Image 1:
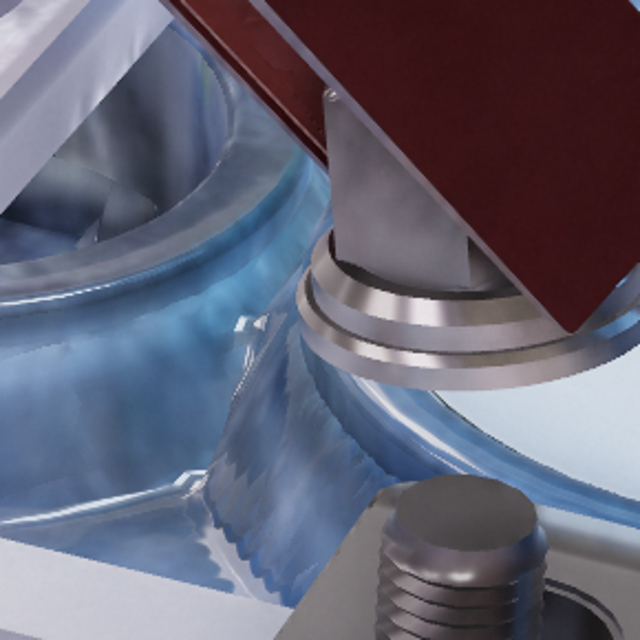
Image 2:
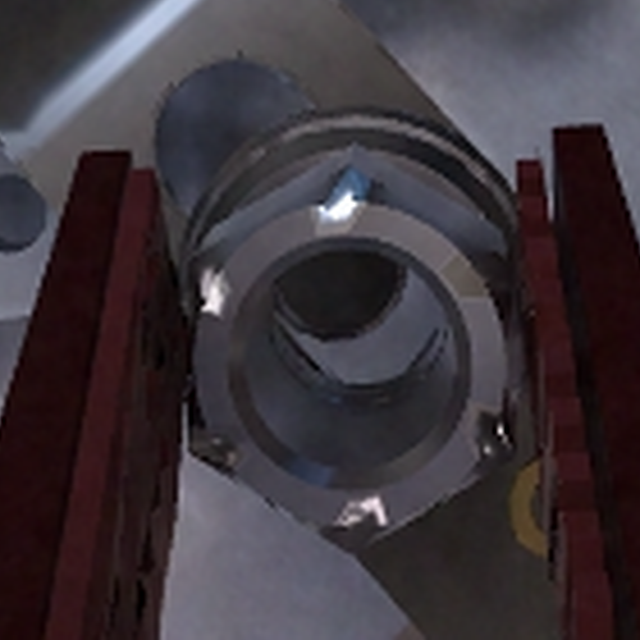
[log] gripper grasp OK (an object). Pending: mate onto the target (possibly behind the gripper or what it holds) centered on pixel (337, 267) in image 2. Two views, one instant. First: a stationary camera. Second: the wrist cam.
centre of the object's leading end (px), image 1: (482,307)
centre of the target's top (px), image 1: (465,512)
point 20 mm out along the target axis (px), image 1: (480,318)
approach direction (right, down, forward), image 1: [-0.01, 0.86, 0.51]
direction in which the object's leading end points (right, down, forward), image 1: [0.11, 0.90, 0.42]
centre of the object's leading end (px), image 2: (359,292)
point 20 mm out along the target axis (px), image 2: (357,292)
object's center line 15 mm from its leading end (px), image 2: (353,330)
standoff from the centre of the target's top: 21.2 mm
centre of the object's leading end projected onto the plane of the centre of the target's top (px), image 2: (338,266)
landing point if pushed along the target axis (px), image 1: (467,512)

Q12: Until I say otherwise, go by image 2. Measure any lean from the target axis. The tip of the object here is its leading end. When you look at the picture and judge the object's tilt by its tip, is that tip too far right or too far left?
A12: The tip is too far right.

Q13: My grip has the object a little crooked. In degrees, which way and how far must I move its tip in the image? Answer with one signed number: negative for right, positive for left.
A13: 7.5°

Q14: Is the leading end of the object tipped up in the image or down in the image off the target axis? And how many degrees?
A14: 4.2° up

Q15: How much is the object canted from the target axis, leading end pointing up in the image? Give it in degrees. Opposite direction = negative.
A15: 4.2

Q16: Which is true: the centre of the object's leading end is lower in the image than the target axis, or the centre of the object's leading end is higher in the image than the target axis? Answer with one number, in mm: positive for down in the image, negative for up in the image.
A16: -0.1

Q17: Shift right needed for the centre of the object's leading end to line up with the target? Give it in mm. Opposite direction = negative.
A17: -0.1
